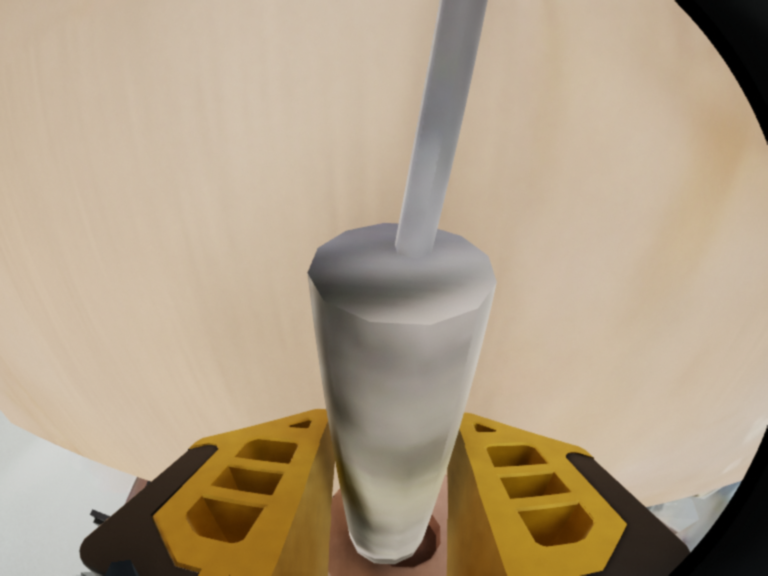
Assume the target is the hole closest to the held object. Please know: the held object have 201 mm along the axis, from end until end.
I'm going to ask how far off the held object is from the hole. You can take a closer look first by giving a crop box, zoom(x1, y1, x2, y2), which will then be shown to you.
zoom(280, 286, 570, 576)
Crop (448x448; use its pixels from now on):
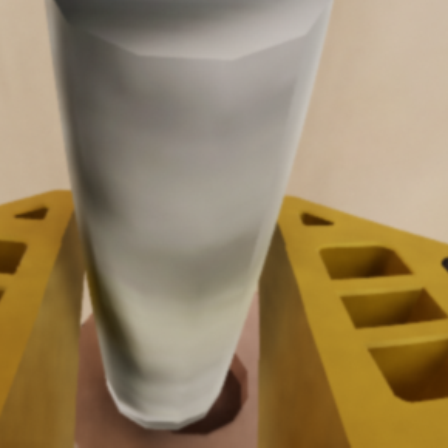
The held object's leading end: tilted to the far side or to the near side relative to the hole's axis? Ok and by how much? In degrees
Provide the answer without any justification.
1° to the far side
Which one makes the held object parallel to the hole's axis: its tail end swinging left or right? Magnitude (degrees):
1° left
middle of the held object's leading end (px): [164, 379]
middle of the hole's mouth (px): [191, 383]
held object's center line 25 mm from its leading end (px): [169, 343]
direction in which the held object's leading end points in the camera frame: [-0.03, 0.81, 0.58]
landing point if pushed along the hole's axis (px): [164, 382]
